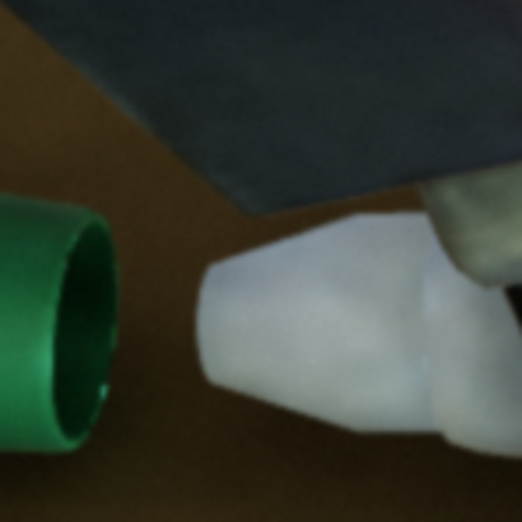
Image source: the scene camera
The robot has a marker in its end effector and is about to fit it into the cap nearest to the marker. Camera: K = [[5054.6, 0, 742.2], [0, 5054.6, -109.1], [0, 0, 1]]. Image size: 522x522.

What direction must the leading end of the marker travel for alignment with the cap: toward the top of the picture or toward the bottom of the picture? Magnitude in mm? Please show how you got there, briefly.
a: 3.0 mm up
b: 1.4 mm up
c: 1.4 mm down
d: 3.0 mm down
Leading end at (215, 323), cap at (84, 331)
Gap along the axis ≈ 8.2 mm
Pushed straight in, it lands at (96, 311)
Its miss has a component of 20.5 px toward the top of the picture
Scale that way ≈ 15.08 px/mm
Offset = 20.5 / 15.08 = 1.4 mm
Final answer: c
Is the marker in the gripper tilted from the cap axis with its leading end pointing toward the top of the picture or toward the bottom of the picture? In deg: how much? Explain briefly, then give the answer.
Leading end at (215, 323)
10 mm back along its center line: (360, 322)
If it were straight, that would be at (361, 338)
The difference has a component of 15.8 px toward the top of the picture
At about 15.16 px/mm, that's 15.8 / 15.16 = 1.0 mm
Its back end leans asin(1.0 / 10) = 6° that way, so its leading end points toward the bottom of the picture
Final answer: 6° down
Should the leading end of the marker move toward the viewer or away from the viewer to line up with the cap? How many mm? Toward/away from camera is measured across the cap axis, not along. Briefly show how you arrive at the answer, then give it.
Leading end at (215, 323), cap at (84, 331)
Gap along the axis ≈ 8.2 mm
Pushed straight in, it lands at (96, 311)
Its miss has a component of 10.4 px away from the viewer
Scale that way ≈ 4.07 px/mm
Offset = 10.4 / 4.07 = 2.6 mm
Final answer: 2.6 mm toward
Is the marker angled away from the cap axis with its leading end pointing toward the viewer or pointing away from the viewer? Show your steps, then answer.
If it were straight, the marker would be seen about 76° from end-on
It's seen about 72° from end-on
Its back end leans 76 - 72 = 4° toward the viewer, so its leading end points away from the viewer
Final answer: away
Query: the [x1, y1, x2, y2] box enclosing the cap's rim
[51, 221, 115, 441]
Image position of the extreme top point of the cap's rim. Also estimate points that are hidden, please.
(96, 220)
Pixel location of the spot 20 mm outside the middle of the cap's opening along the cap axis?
(377, 361)
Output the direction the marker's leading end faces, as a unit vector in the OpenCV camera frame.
[-0.98, 0.03, 0.20]
